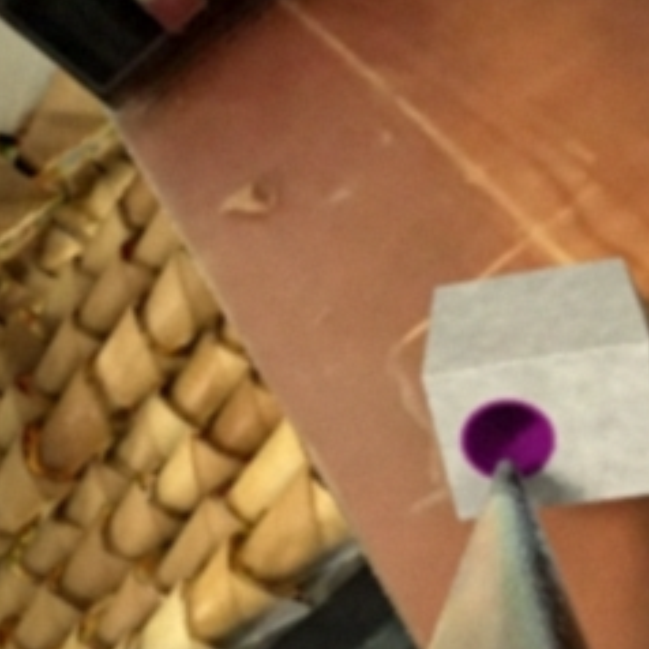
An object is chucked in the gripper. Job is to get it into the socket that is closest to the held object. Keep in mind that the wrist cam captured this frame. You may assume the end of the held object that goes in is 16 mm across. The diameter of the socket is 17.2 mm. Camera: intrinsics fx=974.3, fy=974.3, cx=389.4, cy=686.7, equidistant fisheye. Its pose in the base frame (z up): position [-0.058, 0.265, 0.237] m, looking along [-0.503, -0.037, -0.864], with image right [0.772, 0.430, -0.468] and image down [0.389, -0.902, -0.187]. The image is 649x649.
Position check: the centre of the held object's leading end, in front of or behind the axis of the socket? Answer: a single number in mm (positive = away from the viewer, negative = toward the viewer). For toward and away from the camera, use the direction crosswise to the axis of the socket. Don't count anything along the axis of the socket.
3
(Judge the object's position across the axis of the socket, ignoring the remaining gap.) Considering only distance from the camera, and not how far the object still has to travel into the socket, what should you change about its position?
Move it closer to the camera
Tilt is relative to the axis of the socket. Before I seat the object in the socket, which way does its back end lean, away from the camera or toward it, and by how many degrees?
Away from the camera, by 5.2 degrees.
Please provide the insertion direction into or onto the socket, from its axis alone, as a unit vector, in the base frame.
[-0.56, 0.64, -0.53]
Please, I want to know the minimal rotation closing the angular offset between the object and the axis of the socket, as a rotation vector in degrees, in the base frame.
[-4, -3, 2]
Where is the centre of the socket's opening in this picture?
[508, 441]
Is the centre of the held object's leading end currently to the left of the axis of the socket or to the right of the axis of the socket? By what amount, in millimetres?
0 mm
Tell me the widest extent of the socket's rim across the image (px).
84
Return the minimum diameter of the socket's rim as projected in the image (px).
73
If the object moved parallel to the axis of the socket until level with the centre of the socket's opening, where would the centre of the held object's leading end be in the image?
[506, 451]
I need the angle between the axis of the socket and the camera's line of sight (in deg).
29.4
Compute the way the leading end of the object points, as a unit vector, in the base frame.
[-0.56, 0.69, -0.46]
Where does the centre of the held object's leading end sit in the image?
[506, 462]
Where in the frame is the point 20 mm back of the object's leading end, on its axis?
[508, 524]
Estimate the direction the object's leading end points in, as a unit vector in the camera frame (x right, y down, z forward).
[0.07, -0.76, 0.65]
